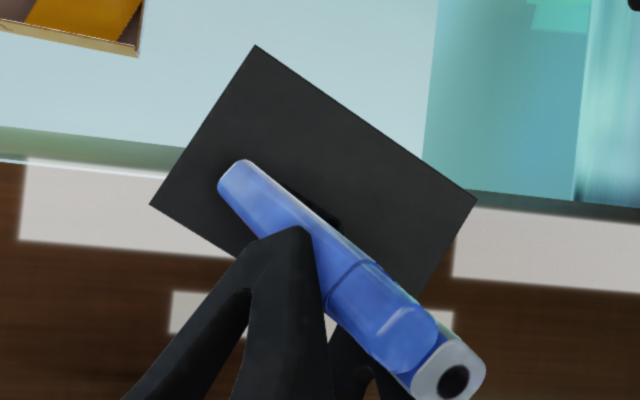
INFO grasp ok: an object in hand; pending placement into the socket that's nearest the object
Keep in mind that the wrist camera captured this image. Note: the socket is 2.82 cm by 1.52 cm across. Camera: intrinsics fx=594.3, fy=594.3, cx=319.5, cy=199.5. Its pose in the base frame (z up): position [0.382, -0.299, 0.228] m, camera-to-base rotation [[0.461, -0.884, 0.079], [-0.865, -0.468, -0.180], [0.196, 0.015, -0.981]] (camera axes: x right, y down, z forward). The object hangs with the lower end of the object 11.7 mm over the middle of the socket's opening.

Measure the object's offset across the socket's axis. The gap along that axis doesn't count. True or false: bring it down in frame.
True

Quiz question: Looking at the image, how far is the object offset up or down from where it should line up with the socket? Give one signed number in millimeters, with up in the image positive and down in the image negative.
+7.1 mm

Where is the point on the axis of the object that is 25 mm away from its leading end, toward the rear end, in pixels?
(293, 232)

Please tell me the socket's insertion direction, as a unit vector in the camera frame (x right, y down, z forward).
[-0.20, -0.01, 0.98]

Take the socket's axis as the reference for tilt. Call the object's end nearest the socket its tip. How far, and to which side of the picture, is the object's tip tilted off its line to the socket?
14° to the left

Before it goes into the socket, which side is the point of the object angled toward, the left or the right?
It's angled toward the left.

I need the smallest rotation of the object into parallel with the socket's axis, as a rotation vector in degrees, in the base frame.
[-20, 9, 0]

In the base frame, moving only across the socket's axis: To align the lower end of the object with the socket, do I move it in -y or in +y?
-y

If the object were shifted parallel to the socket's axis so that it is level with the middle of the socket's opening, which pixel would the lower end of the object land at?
(254, 198)

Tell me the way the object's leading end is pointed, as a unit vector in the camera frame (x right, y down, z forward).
[-0.41, -0.31, 0.86]

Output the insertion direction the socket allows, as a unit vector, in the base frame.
[0.00, 0.00, -1.00]

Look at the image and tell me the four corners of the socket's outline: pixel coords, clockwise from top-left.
(271, 174), (349, 226), (323, 269), (242, 218)

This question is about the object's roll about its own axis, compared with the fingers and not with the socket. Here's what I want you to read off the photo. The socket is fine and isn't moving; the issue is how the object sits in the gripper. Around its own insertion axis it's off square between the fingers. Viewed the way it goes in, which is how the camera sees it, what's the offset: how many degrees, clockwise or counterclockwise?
2 degrees clockwise

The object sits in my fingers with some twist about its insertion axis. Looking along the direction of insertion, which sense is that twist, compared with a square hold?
Clockwise

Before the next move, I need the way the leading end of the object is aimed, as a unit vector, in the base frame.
[0.15, 0.35, -0.93]

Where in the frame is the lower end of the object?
(258, 199)

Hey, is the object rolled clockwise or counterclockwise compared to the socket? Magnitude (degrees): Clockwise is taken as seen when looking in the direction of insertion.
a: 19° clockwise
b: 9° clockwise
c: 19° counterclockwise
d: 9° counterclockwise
b

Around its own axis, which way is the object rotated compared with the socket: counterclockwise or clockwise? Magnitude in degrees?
9° clockwise

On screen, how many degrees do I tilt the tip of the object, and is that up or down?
17°, down

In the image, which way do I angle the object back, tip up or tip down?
Tip down

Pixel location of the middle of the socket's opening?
(297, 222)

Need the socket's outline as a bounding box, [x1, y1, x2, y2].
[242, 174, 349, 269]
